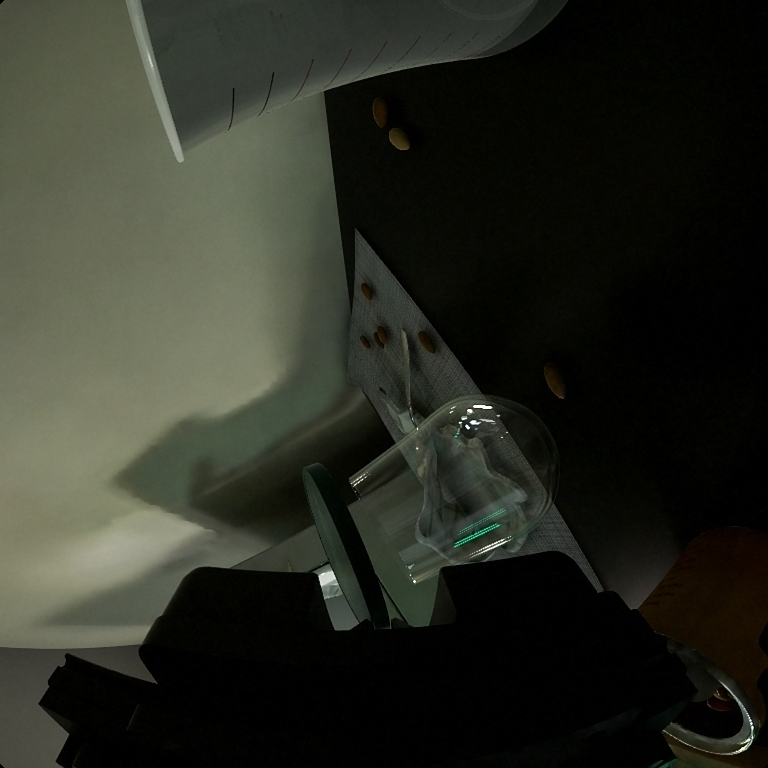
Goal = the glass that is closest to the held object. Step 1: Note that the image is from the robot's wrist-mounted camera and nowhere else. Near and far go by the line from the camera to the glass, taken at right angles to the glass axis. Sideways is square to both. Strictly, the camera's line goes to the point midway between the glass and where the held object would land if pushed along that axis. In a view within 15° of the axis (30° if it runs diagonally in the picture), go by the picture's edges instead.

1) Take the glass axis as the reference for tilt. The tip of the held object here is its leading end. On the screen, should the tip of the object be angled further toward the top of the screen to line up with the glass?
Yes

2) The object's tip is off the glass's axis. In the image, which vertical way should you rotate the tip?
Up

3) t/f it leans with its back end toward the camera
true
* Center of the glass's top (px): (380, 532)
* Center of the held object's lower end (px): (348, 550)
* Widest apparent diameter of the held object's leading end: 186 px
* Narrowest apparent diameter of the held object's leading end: 27 px
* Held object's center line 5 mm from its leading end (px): (338, 554)
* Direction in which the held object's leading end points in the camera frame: [0.90, -0.25, 0.37]
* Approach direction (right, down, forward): [0.85, -0.46, 0.25]
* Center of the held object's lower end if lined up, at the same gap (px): (350, 549)
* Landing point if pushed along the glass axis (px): (382, 530)
